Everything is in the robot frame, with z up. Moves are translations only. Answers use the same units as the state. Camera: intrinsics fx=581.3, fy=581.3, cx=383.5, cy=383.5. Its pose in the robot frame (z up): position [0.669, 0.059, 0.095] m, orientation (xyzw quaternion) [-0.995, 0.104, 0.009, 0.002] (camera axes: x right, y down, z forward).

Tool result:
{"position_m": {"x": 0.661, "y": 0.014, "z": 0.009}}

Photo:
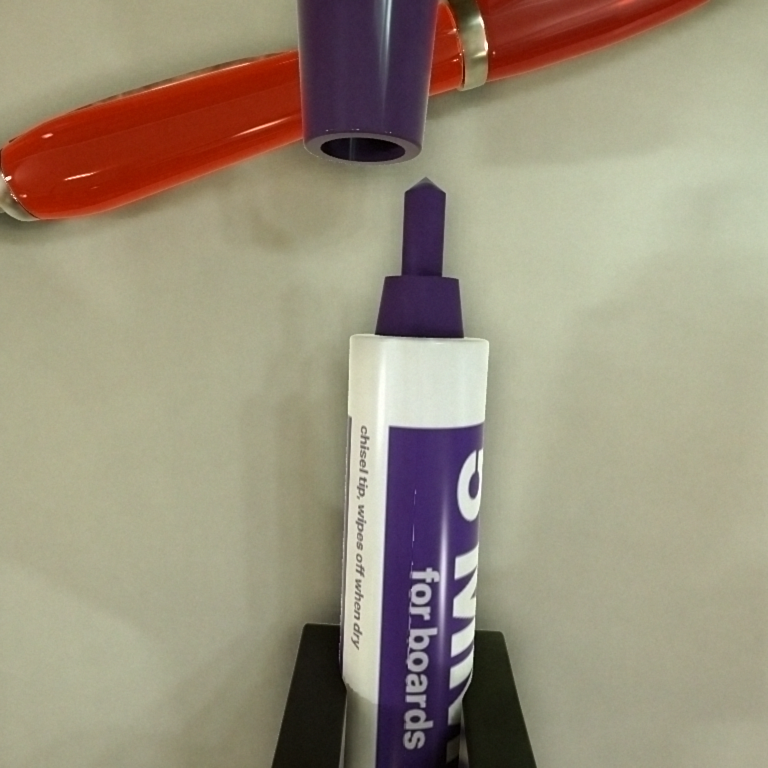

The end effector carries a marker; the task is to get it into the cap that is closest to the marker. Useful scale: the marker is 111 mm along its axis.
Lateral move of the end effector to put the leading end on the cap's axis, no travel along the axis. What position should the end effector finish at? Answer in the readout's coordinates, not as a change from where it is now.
{"x": 0.653, "y": 0.017, "z": 0.001}
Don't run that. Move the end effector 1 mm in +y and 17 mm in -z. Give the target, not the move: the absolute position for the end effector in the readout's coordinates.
{"x": 0.661, "y": 0.015, "z": -0.008}
